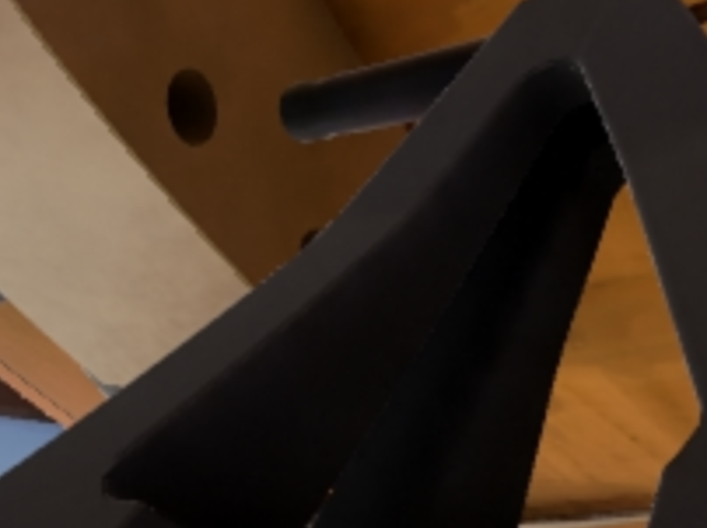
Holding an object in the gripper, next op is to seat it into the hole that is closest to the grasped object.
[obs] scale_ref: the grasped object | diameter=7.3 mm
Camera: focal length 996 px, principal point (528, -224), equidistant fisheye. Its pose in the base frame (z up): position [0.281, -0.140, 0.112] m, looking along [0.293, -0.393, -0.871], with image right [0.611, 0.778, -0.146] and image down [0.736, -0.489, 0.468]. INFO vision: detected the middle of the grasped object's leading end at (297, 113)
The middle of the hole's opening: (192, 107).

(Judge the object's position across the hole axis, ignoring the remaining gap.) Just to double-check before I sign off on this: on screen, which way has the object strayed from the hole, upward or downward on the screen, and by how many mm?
Downward, 2 mm
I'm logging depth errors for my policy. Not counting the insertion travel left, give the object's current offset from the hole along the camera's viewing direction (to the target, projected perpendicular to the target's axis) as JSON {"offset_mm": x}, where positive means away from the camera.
{"offset_mm": 2}
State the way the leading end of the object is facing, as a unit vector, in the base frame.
[-0.11, -0.99, -0.10]
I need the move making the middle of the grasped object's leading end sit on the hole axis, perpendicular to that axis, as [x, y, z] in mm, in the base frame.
[-3.0, 1.0, 0.4]
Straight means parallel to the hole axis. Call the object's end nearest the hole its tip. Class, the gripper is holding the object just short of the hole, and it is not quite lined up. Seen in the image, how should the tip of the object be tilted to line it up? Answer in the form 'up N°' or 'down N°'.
up 4°
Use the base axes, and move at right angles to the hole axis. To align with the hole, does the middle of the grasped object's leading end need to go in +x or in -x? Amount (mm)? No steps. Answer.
3 mm -x
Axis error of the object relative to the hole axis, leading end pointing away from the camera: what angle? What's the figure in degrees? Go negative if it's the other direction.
+12
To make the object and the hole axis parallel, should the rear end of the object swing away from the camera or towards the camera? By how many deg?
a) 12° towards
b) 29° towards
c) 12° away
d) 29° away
c
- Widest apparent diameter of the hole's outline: 79 px
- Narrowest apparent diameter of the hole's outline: 49 px
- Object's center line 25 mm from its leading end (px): (463, 75)
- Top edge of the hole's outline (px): (187, 67)
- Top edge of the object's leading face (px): (291, 83)
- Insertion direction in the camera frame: [-0.93, 0.24, 0.29]
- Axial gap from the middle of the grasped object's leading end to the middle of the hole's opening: 14 mm
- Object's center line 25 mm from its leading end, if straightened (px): (489, 89)
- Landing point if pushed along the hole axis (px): (206, 122)
